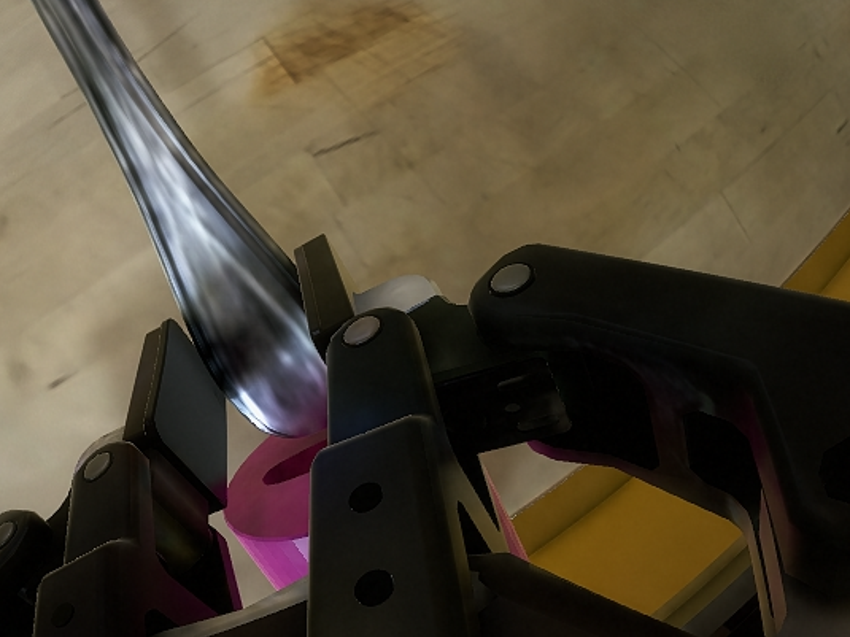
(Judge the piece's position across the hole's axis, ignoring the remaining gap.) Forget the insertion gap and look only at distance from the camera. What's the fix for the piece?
Move it toward the camera.
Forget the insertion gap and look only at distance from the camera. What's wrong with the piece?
Too far from the camera.
